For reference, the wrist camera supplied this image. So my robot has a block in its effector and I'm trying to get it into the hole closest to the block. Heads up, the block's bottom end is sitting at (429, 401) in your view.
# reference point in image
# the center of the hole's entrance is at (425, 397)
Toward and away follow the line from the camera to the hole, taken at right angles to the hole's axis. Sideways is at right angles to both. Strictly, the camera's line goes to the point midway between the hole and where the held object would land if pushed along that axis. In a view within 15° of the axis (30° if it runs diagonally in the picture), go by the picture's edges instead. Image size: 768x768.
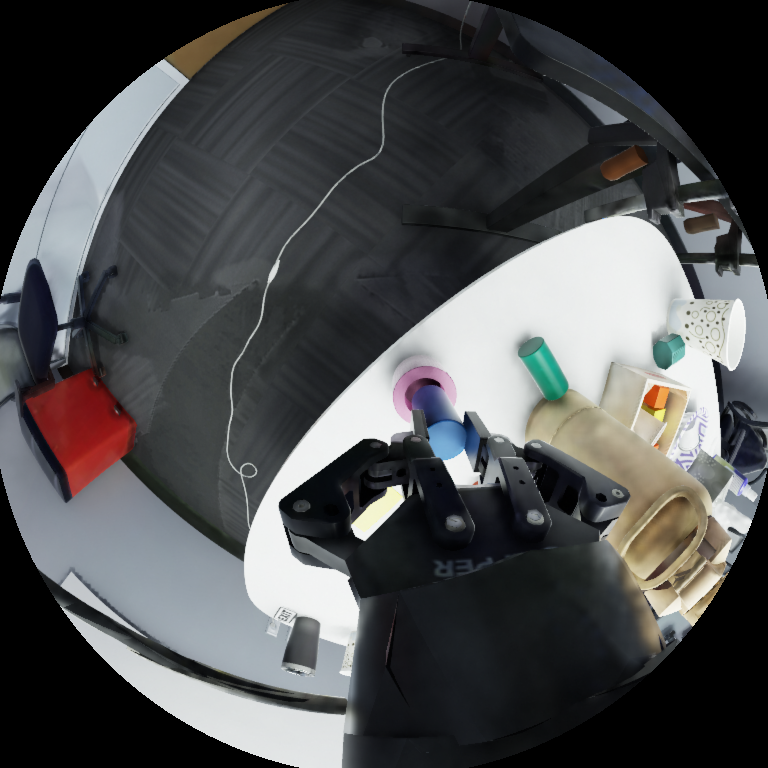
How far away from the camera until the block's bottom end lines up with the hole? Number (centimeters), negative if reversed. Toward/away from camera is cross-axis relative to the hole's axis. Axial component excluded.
-0.3

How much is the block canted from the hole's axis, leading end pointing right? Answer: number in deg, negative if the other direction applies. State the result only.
0

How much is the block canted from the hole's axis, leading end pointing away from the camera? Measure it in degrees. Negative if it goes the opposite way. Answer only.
-1

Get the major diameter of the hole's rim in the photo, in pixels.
41 px

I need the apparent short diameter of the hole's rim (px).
38 px

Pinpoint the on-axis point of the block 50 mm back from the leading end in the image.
(441, 432)

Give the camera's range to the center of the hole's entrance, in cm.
22.0 cm

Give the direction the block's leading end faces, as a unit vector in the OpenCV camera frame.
[0.01, -0.33, 0.94]

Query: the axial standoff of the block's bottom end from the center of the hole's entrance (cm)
0.3 cm

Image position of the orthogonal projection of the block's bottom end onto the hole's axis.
(425, 399)

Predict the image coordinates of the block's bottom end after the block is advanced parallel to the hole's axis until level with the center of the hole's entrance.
(429, 400)
